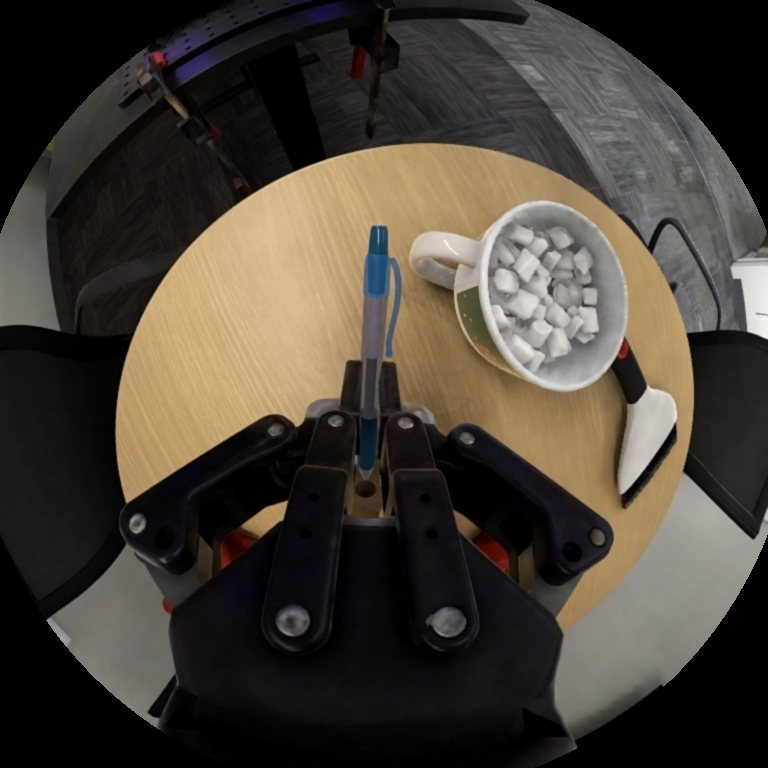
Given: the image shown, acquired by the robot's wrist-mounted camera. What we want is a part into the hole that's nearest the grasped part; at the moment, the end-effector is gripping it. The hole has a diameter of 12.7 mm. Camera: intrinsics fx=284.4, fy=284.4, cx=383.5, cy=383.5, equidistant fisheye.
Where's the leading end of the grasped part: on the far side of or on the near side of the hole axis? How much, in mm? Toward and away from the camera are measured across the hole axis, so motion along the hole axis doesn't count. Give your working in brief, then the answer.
Leading end at [365, 479], hole at [365, 488]
Gap along the axis ≈ 1.0 mm
Pushed straight in, it lands at [365, 480]
Its miss has a component of 8.8 px to the far side
Scale that way ≈ 1.3 px/mm
Offset = 8.8 / 1.3 = 6.8 mm
Answer: 6.8 mm to the far side
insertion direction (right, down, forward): [-0.08, 0.83, 0.55]
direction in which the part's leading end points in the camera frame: [-0.08, 0.83, 0.55]
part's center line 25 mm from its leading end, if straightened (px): [367, 451]
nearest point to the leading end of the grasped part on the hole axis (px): [365, 488]
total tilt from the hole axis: 0°
